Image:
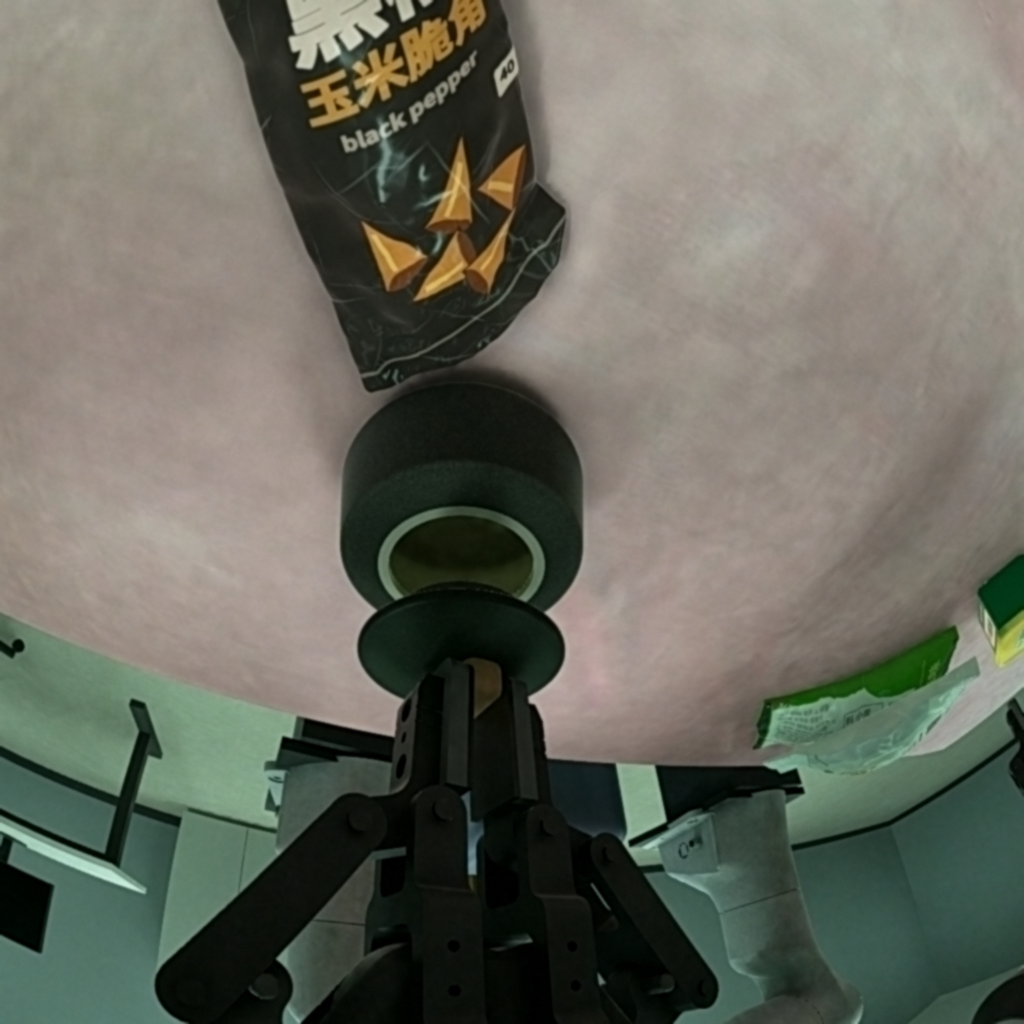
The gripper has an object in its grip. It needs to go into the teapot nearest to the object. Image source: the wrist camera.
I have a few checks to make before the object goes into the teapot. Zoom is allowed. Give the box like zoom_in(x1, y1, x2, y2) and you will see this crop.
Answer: zoom_in(310, 370, 610, 670)
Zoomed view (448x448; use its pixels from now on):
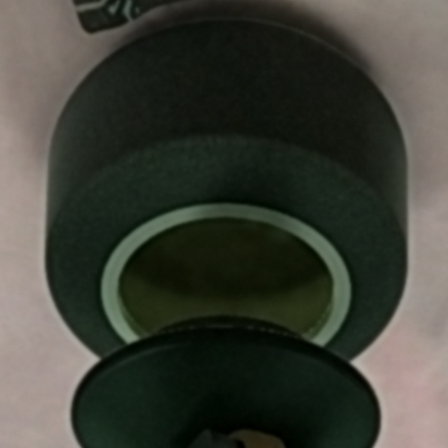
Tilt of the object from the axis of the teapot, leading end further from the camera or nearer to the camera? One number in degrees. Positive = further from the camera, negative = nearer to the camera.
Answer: -1
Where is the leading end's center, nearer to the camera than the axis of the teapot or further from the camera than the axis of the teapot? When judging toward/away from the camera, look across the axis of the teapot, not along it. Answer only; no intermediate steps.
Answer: nearer
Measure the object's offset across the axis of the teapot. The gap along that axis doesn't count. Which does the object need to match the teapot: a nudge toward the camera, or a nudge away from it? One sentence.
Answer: It needs a nudge away from the camera.
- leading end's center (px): (226, 382)
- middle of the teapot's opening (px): (226, 301)
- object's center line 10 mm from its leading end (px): (225, 423)
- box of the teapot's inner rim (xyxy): [116, 217, 334, 369]
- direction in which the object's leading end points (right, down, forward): [-0.05, -0.65, 0.76]
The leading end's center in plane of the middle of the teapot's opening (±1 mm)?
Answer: no
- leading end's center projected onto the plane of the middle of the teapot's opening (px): (226, 285)
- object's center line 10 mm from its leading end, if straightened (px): (226, 422)
